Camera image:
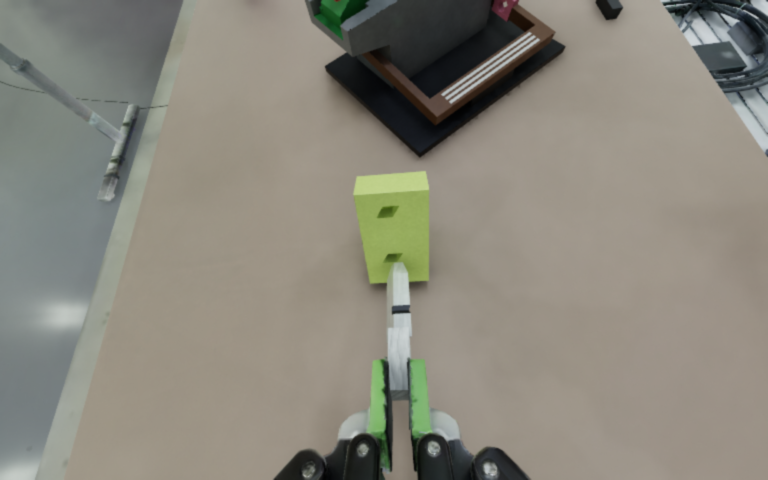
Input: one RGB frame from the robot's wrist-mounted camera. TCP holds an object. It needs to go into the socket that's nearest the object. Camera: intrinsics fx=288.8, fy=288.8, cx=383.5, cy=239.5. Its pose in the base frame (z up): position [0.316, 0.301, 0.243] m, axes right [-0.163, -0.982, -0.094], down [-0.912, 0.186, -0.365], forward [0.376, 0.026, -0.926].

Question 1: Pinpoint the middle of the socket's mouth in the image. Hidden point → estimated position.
[392, 258]

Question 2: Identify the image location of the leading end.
[396, 264]

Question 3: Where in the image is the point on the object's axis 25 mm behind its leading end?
[397, 292]

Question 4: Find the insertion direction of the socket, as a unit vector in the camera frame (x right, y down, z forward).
[0.02, -0.64, 0.77]

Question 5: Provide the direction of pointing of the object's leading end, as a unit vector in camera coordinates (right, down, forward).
[0.01, -0.68, 0.74]

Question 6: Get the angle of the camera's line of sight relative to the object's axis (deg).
47

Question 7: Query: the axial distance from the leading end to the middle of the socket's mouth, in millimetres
6

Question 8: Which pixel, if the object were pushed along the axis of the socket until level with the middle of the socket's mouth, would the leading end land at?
[396, 258]

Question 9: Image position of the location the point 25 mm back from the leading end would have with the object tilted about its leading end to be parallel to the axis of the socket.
[397, 290]

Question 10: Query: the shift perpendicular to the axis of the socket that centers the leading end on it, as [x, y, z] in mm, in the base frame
[1.0, 3.1, 1.0]

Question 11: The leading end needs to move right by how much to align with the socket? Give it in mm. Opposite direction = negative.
-3

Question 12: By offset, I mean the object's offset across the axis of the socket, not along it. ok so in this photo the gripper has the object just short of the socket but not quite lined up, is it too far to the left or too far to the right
too far to the right

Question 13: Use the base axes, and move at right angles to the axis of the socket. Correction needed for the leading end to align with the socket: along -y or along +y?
+y

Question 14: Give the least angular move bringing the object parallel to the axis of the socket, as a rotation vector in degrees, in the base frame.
[0, 3, 0]

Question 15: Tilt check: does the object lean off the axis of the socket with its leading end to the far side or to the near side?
Near side

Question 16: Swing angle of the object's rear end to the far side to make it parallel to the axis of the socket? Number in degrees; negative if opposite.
-3
